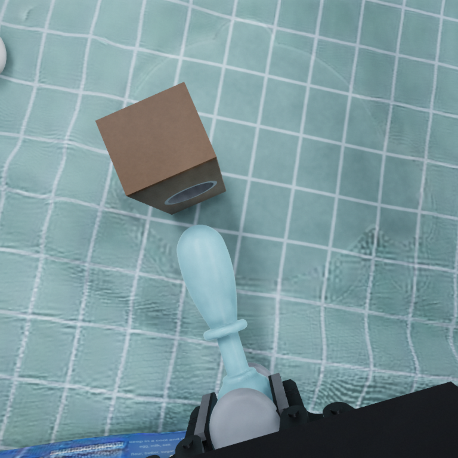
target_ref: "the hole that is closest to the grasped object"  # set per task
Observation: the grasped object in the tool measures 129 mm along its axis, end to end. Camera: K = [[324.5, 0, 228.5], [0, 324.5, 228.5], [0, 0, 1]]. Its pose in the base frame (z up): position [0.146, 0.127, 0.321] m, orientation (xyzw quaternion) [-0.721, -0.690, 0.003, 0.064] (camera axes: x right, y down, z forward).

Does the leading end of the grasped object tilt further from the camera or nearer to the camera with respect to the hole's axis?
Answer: Further
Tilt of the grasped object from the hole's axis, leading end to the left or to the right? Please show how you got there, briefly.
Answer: Leading end at (194, 226)
50 mm back along its center line: (216, 302)
If it were straight, that would be at (224, 298)
The difference has a component of 8.3 px to the left
At about 1.62 px/mm, that's 8.3 / 1.62 = 5.1 mm
Its back end leans asin(5.1 / 50) = 6° that way, so its leading end points to the right
Final answer: Right
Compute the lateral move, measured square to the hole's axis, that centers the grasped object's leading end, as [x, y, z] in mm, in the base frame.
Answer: [-2.4, 6.5, -9.3]
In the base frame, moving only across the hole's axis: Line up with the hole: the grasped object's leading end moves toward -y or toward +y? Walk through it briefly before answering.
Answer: Move to the right ≈ 6.6 mm, along [-0.35, 0.94, 0.04]
Move further from the camera ≈ 9.6 mm, along [-0.01, 0.03, -1.00]
y: 6.6 × 0.94 + 9.6 × 0.03 = 6.5 mm
Final answer: +y
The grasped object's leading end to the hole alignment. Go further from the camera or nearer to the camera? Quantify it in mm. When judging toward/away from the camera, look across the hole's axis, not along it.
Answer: Can't tell exactly from this view: somewhere between 2.0 mm nearer and 13.0 mm further. A closer look or another angle would help.
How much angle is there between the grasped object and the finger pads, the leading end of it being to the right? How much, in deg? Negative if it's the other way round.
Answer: -1
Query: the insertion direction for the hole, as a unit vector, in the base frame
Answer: [-0.94, -0.35, 0.00]
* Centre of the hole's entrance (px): (191, 193)
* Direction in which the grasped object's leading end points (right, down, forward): [-0.30, -0.93, 0.22]
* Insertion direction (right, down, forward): [-0.39, -0.92, 0.06]
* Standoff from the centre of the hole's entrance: 22.5 mm
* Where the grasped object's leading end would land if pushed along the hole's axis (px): (180, 194)
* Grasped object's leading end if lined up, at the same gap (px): (204, 223)
